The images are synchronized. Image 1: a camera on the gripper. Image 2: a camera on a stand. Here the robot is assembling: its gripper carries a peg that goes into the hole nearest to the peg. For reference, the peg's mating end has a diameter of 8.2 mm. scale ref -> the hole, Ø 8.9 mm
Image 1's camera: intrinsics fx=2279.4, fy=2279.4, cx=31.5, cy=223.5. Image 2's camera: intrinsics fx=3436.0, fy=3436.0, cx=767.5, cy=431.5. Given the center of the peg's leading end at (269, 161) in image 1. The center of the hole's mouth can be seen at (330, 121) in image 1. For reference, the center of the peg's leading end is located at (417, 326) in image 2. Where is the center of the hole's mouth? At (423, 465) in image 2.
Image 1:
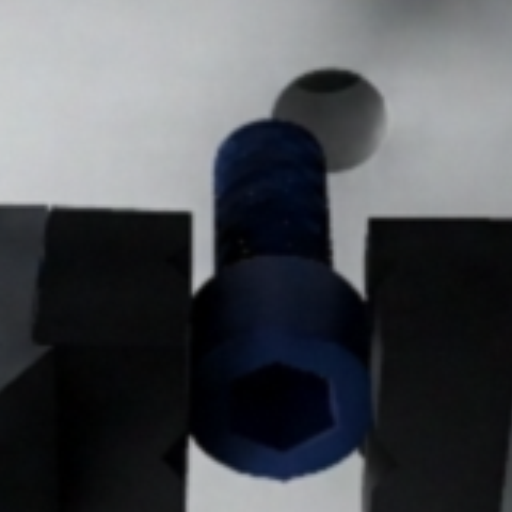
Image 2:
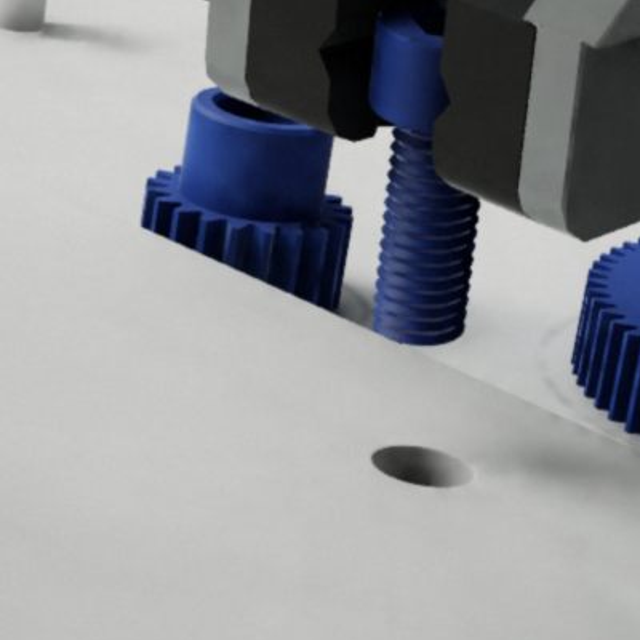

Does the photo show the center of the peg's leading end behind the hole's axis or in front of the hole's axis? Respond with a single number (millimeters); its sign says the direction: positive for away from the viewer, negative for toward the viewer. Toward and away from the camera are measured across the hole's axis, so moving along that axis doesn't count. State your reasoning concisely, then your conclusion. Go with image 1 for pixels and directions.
Image 1: leading end at (269, 161), hole at (330, 121)
Image 2: leading end at (417, 326), hole at (423, 465)
Let g be the gap along the axis, d the offset away from image 1's camera, and s the offset to the right in image 1
s ≈ -4.8 mm
In image 1 it looks 2.6 mm out along the axis: 0.45 g + 0.89 d + 0.03 s = 2.6
In image 2 it looks 11.9 mm out along the axis: 0.93 g - 0.31 d - 0.19 s = 11.9
Solving: g = 11.0 mm, d = -2.5 mm
Answer: -2.5
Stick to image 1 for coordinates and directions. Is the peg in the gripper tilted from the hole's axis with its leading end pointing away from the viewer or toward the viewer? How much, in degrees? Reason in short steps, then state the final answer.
Leading end at (269, 161)
20 mm back along its center line: (275, 326)
If it were straight, that would be at (272, 301)
The difference has a component of 26.2 px away from the viewer
At about 12.69 px/mm, that's 26.2 / 12.69 = 2.1 mm
Its back end leans asin(2.1 / 20) = 6° that way, so its leading end points toward the viewer
Answer: toward, 6 deg
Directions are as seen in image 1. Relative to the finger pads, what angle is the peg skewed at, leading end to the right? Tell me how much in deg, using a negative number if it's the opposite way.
-1
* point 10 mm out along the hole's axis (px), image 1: (334, 182)
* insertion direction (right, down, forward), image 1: [0.08, -0.49, 0.87]
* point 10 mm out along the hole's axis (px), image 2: (442, 359)
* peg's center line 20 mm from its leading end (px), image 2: (443, 115)
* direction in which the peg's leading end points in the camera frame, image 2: [-0.15, 0.89, 0.43]
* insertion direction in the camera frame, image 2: [-0.20, 0.92, 0.34]
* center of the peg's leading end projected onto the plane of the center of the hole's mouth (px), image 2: (397, 440)
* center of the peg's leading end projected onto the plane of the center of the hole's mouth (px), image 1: (267, 95)
